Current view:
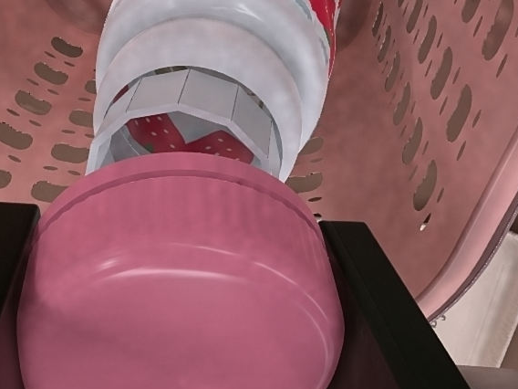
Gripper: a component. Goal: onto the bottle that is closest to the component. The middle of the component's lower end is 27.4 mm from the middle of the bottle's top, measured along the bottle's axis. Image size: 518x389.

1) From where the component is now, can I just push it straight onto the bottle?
Not yet. Tilt the component's back end 10.4 degrees left, pivoting on its leading end. Move the component 3 mm left and 7 mm away from the camera. Then push it straight on.
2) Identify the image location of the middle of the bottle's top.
[179, 193]
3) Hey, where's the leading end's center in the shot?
[179, 274]
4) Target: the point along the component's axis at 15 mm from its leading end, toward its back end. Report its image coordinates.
[181, 363]
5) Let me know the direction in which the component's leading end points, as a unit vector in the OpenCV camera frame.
[-0.06, -0.67, 0.74]
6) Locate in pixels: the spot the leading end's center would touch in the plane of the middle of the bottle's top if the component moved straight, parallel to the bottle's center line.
[205, 166]
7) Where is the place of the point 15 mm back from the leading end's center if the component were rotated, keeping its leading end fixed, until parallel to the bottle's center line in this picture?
[159, 359]
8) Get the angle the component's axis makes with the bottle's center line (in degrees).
10.4 degrees
